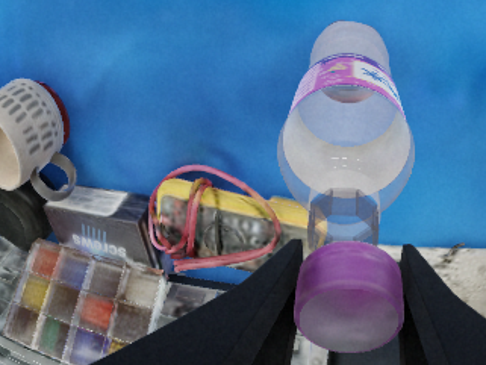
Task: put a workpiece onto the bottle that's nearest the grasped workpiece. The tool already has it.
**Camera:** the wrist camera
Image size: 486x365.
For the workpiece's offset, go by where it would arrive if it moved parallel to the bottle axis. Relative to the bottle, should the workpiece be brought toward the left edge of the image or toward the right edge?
It should be brought toward the left edge.
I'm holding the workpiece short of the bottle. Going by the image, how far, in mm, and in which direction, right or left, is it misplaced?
2.4 mm, right
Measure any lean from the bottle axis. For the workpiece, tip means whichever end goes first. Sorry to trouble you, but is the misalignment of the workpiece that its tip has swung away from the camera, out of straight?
Yes
